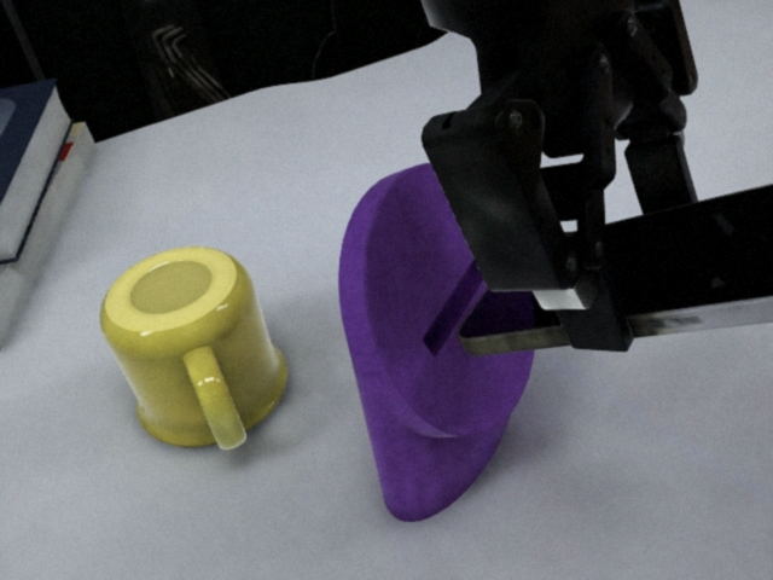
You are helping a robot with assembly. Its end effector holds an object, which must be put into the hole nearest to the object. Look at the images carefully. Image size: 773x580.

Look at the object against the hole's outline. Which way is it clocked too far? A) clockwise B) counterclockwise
A
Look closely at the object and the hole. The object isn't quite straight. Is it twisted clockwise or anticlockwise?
clockwise
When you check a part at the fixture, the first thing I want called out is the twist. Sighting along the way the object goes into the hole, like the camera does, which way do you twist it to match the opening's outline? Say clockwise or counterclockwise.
counterclockwise
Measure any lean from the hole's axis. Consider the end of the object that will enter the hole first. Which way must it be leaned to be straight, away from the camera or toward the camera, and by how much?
Toward the camera, 5°
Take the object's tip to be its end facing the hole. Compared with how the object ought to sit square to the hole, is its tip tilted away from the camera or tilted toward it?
Away from the camera
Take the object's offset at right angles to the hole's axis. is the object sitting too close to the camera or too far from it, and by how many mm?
too close to the camera, 9 mm
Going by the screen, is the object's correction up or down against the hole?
The correction is up on the screen.
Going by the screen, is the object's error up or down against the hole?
The error is down on the screen.
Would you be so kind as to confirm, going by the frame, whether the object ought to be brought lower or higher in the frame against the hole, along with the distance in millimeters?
Higher, 3 mm
